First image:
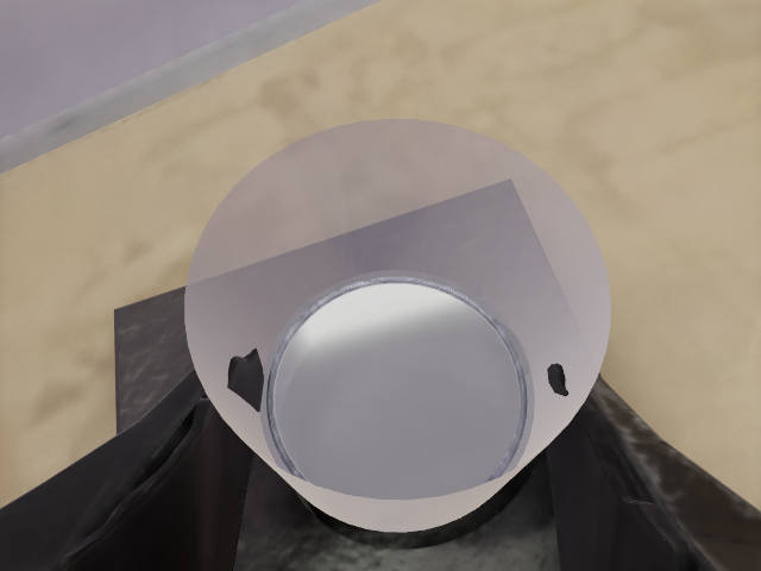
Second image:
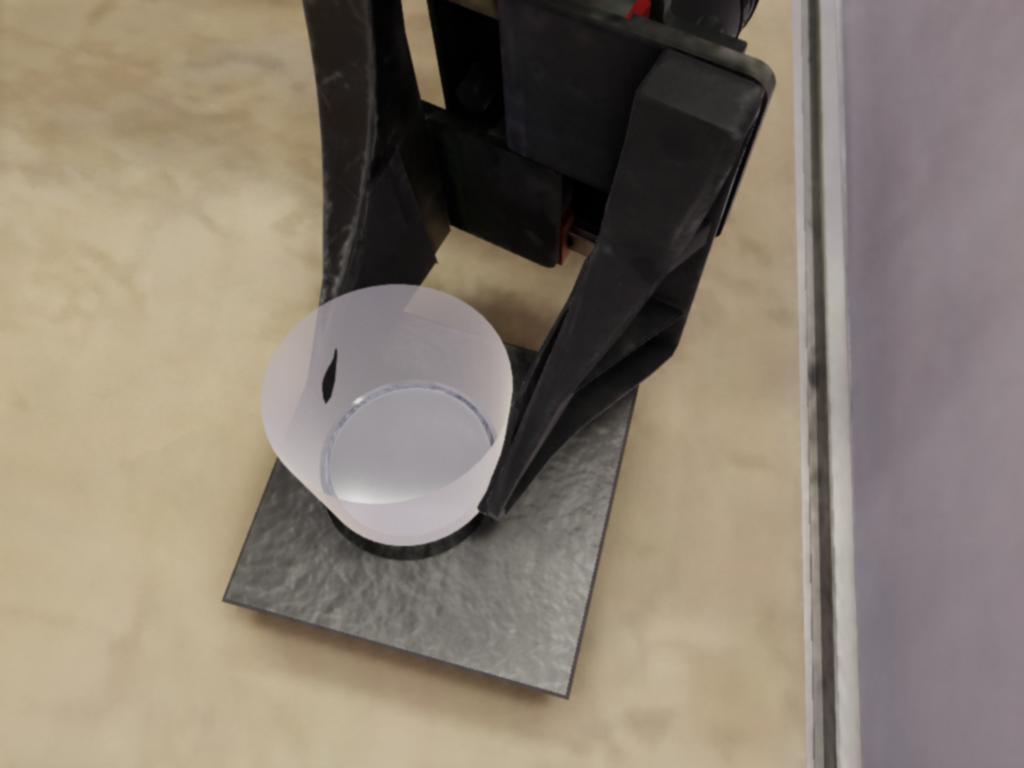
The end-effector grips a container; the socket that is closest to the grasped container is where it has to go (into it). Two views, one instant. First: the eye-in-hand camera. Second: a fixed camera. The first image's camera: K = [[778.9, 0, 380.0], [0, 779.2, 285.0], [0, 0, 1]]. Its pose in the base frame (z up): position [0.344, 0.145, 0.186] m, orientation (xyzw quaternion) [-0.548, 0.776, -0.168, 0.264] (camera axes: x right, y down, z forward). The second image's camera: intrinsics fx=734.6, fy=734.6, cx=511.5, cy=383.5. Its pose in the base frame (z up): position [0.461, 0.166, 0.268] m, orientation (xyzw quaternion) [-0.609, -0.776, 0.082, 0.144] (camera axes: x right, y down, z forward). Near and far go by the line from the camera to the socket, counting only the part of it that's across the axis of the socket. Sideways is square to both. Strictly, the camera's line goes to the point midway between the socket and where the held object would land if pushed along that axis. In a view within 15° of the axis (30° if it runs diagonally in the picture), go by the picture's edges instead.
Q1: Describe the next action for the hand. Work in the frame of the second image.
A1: Swing the container's tail end 7° to the right and 12° toward the bottom of the picture, pivoting on its lower end. Move the container 0.6 mm to the left. Then slide it straight in.
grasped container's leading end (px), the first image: (396,393)
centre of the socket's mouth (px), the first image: (408,411)
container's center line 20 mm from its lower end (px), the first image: (396,353)
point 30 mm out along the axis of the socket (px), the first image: (374,339)
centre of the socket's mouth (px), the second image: (409,467)
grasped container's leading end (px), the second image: (410,459)
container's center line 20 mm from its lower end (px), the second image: (401,430)
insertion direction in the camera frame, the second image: [-0.12, 0.30, 0.95]
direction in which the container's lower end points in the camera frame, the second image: [0.00, 0.49, 0.87]
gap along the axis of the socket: 10.1 mm
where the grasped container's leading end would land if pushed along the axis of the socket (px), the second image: (411,466)
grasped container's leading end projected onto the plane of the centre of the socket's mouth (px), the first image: (406,414)
